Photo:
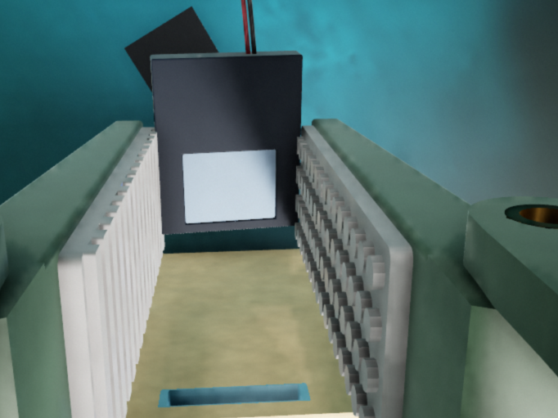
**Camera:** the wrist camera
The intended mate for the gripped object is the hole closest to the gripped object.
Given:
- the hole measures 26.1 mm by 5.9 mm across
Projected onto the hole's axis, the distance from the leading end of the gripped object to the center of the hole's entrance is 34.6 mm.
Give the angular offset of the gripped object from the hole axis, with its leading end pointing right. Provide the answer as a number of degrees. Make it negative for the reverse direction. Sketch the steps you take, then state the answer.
Leading end at [229, 225]
30 mm back along its center line: [226, 57]
If it were straight, that would be at [223, 54]
The difference has a component of 2.5 px right
At about 6.03 px/mm, that's 2.5 / 6.03 = 0.4 mm
Its rear end leans asin(0.4 / 30) = 1° that way, so its leading end points left
Final answer: -1

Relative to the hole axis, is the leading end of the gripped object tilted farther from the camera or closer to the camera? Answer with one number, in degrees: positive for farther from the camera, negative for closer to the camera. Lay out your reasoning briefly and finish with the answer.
If it were straight, the gripped object would be seen about 73° from end-on
It's seen about 67° from end-on
Its rear end leans 73 - 67 = 6° closer to the camera, so its leading end points farther from the camera
Final answer: 6

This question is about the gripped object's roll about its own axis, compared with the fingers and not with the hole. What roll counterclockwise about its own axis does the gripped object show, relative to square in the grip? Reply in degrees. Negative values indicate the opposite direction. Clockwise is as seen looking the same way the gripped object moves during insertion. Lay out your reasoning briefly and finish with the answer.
Across its leading end, its midline runs from [161, 229] to [295, 220]
Square in the fingers, that would run from [161, 226] to [297, 223]
So it's rolled about 6° counterclockwise
Final answer: 6

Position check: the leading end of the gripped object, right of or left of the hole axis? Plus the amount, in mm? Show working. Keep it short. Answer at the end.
Leading end at [229, 225], hole at [234, 394]
Gap along the axis ≈ 34.6 mm
Pushed straight in, it lands at [235, 393]
Its miss has a component of 0.8 px right
Scale that way ≈ 5.1 px/mm
Offset = 0.8 / 5.1 = 0.2 mm
Final answer: Right, 0.2 mm

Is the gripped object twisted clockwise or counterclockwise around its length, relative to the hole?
Counterclockwise

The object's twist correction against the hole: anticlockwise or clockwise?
The twist correction is clockwise.

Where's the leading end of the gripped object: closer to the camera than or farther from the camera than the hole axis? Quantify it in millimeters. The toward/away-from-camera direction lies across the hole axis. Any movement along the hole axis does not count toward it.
Farther, 0.4 mm

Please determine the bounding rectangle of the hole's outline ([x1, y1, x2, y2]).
[166, 384, 302, 406]

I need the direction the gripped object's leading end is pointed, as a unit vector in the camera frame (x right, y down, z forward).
[0.00, 0.91, 0.41]

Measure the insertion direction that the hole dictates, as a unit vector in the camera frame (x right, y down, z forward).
[0.02, 0.95, 0.30]

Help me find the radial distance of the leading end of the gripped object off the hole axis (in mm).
0.4 mm
